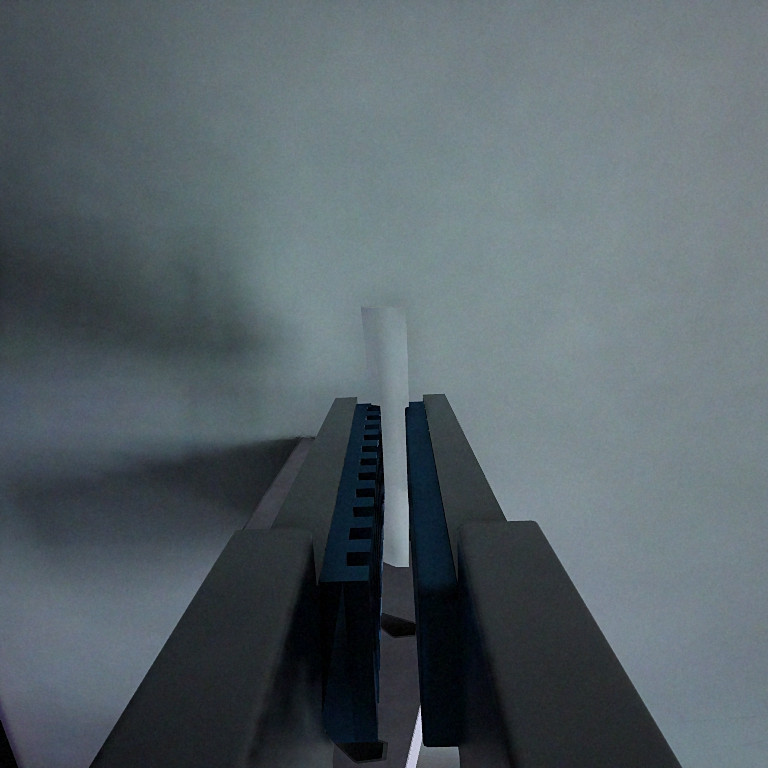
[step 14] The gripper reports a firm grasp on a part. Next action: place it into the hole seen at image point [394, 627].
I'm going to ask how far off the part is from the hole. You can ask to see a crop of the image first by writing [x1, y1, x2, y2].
[240, 370, 560, 690]
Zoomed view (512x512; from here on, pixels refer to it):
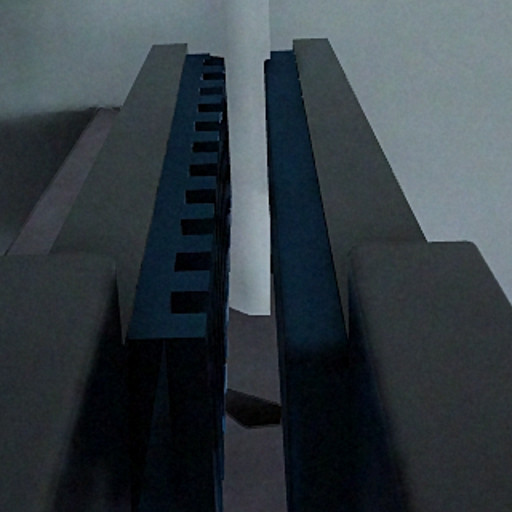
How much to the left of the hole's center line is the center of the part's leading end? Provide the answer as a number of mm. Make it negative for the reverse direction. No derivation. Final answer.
+0.5
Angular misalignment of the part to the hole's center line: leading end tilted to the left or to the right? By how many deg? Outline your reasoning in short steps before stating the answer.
Leading end at [248, 310]
30 mm back along its center line: [236, 79]
If it were straight, that would be at [259, 111]
The difference has a component of 26.1 px to the left
At about 10.39 px/mm, that's 26.1 / 10.39 = 2.5 mm
Its tail end leans asin(2.5 / 30) = 5° that way, so its leading end points to the right
Final answer: 5° right
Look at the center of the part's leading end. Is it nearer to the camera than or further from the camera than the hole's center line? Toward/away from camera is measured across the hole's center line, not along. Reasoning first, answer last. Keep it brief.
Leading end at [248, 310], hole at [247, 411]
Gap along the axis ≈ 7.7 mm
Pushed straight in, it lands at [246, 350]
Its miss has a component of 60.3 px further from the camera
Scale that way ≈ 7.93 px/mm
Offset = 60.3 / 7.93 = 7.6 mm
Final answer: Further
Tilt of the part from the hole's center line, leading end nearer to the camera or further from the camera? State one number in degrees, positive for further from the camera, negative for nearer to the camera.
-10
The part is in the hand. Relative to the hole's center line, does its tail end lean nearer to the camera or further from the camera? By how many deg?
10° further
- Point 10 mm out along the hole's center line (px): [250, 358]
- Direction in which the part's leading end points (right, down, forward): [0.05, 0.90, 0.43]
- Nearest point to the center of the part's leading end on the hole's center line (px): [250, 371]
